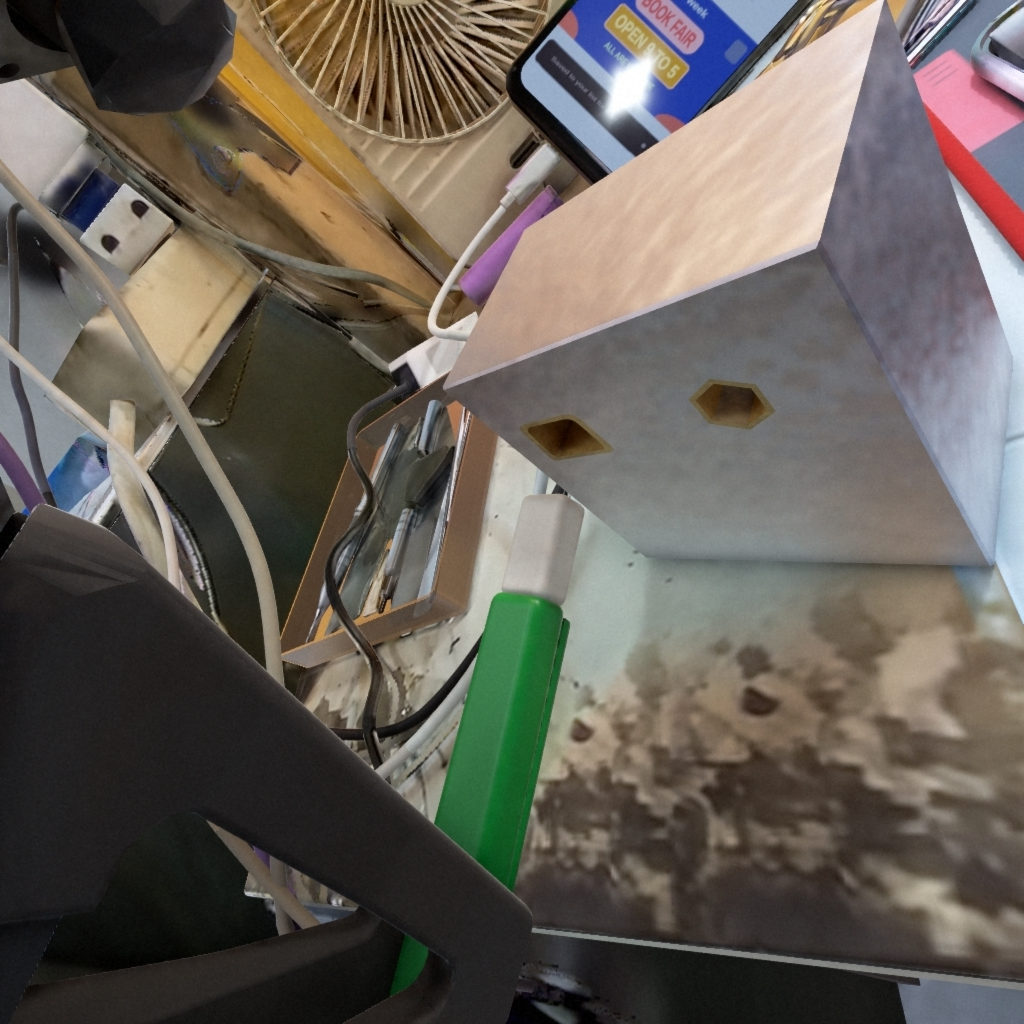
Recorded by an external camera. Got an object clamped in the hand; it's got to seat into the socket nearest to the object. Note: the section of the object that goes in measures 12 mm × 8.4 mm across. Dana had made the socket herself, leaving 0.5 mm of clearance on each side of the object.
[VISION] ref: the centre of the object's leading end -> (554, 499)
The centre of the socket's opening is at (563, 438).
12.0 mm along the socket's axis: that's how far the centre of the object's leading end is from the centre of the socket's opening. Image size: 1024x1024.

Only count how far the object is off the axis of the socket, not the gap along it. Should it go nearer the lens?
No
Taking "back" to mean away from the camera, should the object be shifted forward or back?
back
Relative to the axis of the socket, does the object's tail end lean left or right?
Right
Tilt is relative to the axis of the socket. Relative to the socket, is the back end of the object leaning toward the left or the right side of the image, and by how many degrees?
Toward the right side, 9 degrees
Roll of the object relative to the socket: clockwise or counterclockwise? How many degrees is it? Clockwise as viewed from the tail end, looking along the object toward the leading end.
6° clockwise
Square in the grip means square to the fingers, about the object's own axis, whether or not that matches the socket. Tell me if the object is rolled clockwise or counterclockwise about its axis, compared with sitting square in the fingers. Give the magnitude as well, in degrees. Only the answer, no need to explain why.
5° clockwise
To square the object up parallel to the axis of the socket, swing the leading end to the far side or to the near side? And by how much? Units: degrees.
6° to the far side
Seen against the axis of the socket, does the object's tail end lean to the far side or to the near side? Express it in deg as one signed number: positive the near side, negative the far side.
-6
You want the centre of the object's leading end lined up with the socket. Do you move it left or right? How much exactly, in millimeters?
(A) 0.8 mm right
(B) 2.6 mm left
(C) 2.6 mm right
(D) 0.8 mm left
B
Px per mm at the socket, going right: 5.6
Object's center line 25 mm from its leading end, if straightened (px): (498, 638)
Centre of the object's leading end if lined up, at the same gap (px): (539, 496)
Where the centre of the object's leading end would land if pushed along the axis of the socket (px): (578, 440)
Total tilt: 11°
